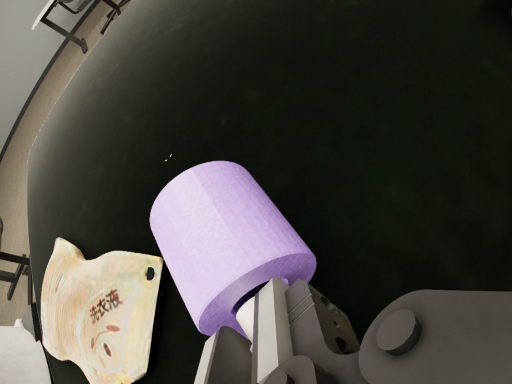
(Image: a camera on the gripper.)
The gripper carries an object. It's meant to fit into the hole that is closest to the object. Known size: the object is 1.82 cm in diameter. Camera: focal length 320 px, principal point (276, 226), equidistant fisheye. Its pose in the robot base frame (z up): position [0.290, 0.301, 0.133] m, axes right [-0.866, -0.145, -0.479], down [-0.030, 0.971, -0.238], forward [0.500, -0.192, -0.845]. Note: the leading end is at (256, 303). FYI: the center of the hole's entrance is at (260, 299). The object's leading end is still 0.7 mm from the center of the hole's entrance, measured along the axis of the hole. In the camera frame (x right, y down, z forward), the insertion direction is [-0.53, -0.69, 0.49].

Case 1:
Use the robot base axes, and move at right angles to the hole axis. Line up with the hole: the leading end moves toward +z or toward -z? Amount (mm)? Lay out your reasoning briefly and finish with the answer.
Move to the right ≈ 1.7 mm, along [-0.63, -0.65, -0.43]
Move further from the camera ≈ -0.1 mm, along [0.29, 0.31, -0.90]
z: 1.7 × -0.43 + -0.1 × -0.9 = -0.6 mm
Answer: 0.6 mm -z
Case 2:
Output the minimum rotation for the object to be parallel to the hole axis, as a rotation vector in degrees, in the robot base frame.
[1, 1, -1]
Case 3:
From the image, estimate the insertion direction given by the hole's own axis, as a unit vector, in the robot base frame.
[0.72, -0.69, 0.00]
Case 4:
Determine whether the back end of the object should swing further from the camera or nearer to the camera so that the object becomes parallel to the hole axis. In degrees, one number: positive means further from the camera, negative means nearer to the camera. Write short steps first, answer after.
Leading end at (256, 303)
10 mm back along its center line: (275, 330)
If it were straight, that would be at (274, 331)
The difference has a component of 0.1 px further from the camera
At about 0.85 px/mm, that's 0.1 / 0.85 = 0.1 mm
Its back end leans asin(0.1 / 10) = 1° that way, so its leading end points nearer to the camera
Answer: -1
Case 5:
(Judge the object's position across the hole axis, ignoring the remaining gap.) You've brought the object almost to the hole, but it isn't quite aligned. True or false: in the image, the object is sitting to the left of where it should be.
True
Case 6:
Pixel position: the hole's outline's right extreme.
(288, 281)
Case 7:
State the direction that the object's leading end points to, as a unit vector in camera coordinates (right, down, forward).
[-0.55, -0.68, 0.48]
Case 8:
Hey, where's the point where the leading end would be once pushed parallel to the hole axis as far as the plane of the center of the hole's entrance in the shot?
(255, 302)
